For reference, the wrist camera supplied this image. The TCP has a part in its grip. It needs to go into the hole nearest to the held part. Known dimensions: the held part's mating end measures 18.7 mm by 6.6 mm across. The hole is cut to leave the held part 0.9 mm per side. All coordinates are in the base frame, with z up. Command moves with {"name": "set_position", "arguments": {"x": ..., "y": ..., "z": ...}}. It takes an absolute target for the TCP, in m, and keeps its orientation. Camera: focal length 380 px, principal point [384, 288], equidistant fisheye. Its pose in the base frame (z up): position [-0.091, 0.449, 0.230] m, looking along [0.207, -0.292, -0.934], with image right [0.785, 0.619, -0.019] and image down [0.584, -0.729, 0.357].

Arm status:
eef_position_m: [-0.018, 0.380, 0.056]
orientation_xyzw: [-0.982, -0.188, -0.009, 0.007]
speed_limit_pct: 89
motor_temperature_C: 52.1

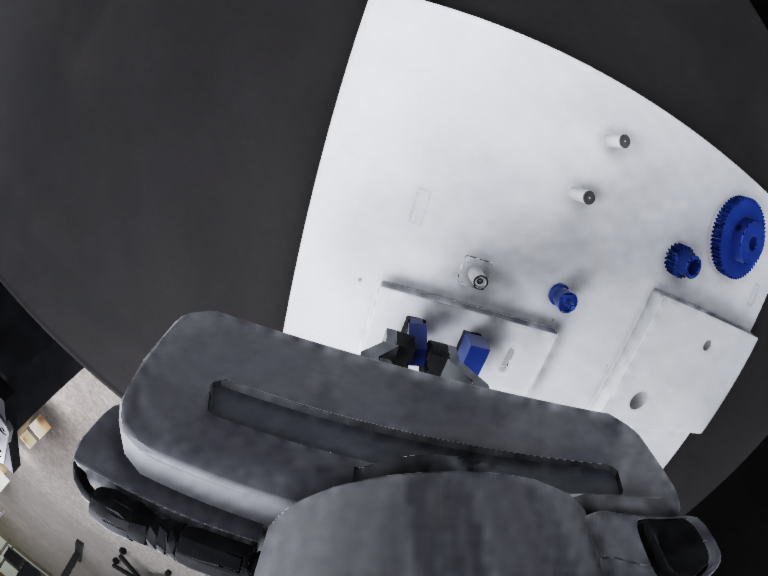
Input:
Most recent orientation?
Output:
[-0.982, -0.188, -0.009, 0.007]
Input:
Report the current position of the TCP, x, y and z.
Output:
[-0.018, 0.380, 0.056]
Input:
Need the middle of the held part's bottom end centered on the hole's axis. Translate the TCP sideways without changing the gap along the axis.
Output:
{"name": "set_position", "arguments": {"x": -0.016, "y": 0.375, "z": 0.056}}
